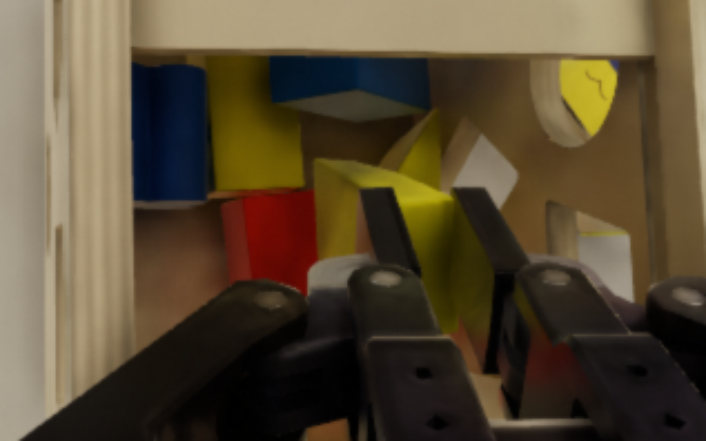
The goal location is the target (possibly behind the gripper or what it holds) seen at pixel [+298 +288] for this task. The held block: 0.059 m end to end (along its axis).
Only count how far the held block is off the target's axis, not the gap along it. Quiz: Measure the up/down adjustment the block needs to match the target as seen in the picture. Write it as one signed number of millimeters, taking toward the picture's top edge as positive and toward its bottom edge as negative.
-22.6 mm

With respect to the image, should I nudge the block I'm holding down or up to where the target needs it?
down

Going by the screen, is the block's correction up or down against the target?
The correction is down on the screen.

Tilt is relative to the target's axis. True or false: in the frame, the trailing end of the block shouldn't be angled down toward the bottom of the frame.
True

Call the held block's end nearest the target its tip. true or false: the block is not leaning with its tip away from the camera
false

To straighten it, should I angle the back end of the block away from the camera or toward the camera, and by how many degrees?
Away from the camera, 3.7 degrees

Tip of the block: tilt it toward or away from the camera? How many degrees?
Toward, 3.7°

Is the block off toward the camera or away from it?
away
